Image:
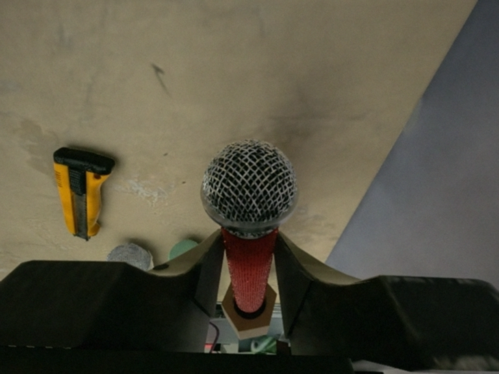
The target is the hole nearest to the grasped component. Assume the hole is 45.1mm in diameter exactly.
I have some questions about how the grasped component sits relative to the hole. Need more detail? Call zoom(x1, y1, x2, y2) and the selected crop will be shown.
zoom(170, 220, 310, 360)
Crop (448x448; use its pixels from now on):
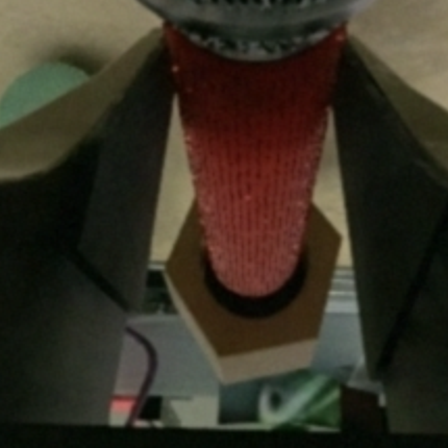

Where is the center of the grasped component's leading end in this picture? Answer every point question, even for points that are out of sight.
[253, 242]

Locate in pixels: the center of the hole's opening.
[254, 253]

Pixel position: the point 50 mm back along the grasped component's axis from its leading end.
[253, 203]

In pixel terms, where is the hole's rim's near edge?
[254, 318]

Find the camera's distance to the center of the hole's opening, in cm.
28.9 cm

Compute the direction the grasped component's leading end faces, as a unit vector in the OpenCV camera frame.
[0.00, 0.70, 0.71]

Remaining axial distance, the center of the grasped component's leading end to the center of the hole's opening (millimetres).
Unclear at this size: about 0 to 13 mm. A closer look would settle it.

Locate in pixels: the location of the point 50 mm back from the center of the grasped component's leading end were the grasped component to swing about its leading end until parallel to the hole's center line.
[253, 195]

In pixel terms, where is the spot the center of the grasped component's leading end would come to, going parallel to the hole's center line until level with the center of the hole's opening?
[253, 244]

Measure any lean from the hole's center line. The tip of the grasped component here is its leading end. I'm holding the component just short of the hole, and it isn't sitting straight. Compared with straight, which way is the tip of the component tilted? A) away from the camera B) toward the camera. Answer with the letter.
A

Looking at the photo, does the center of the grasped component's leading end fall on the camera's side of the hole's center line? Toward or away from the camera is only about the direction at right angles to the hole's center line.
No

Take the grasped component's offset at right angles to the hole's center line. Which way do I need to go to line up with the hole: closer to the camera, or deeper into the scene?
Closer to the camera.
